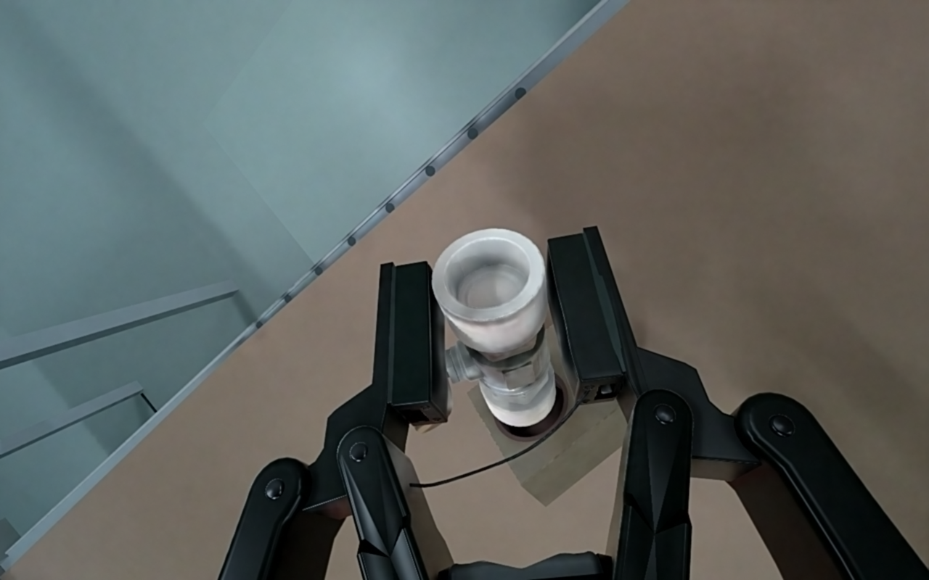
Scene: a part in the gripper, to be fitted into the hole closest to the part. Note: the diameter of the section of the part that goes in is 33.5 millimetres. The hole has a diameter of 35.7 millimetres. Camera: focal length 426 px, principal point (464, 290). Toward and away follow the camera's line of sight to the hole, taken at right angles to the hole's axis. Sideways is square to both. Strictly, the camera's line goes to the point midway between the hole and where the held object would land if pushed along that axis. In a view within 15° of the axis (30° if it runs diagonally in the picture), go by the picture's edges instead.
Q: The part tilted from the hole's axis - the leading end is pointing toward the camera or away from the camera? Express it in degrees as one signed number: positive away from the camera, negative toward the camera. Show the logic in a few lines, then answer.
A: Leading end at (520, 391)
50 mm back along its center line: (507, 346)
If it were straight, that would be at (472, 334)
The difference has a component of 26.6 px toward the camera
At about 1.82 px/mm, that's 26.6 / 1.82 = 14.6 mm
Its rear end leans asin(14.6 / 50) = 17° that way, so its leading end points away from the camera
=> 17
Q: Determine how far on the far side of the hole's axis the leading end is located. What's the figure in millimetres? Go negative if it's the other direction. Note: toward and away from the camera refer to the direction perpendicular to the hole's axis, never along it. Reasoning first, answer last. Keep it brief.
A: Leading end at (520, 391), hole at (529, 402)
Gap along the axis ≈ 12.4 mm
Pushed straight in, it lands at (529, 403)
Its miss has a component of 1.1 px toward the camera
Scale that way ≈ 1.71 px/mm
Offset = 1.1 / 1.71 = 0.6 mm
=> -0.6
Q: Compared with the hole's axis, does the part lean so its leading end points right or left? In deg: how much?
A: 9° left
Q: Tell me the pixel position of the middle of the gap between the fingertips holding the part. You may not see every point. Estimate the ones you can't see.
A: (488, 262)
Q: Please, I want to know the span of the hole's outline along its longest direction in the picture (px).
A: 71
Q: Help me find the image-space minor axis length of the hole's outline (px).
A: 61
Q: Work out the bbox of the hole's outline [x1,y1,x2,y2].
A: [496, 371, 563, 437]
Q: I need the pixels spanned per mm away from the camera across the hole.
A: 1.7
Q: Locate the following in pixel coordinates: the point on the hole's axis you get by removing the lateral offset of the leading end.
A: (519, 390)
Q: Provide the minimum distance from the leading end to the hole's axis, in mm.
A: 0.7
